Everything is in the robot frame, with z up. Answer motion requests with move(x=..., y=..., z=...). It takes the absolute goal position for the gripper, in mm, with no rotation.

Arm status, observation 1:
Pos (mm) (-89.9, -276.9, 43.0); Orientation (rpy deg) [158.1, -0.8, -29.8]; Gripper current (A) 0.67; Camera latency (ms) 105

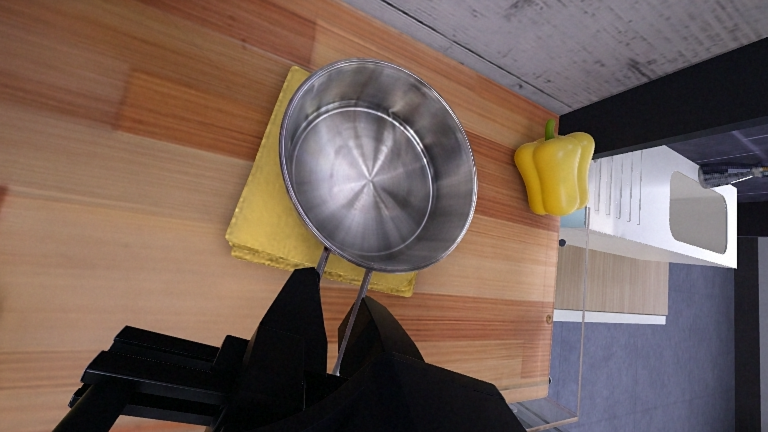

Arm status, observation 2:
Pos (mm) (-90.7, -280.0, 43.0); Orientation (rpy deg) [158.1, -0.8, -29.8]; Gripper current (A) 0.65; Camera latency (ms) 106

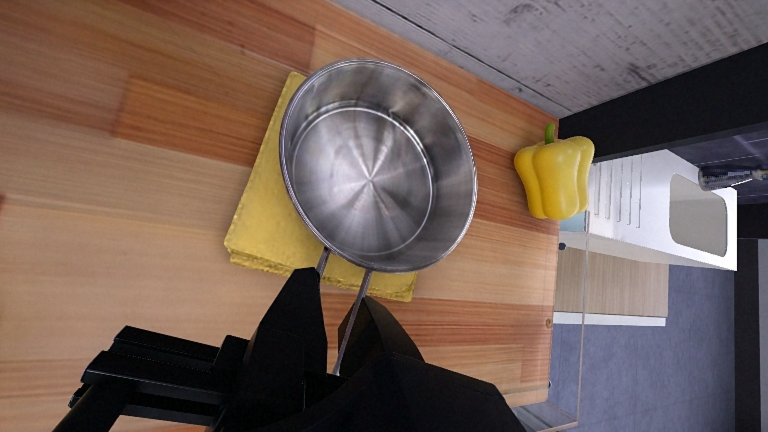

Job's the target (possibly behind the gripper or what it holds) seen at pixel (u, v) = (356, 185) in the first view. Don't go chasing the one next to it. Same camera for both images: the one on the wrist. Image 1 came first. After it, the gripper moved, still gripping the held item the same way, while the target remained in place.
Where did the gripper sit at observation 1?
(-89.9, -276.9, 43.0)
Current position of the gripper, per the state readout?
(-90.7, -280.0, 43.0)
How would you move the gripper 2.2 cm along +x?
move(x=-68.7, y=-280.0, z=43.0)
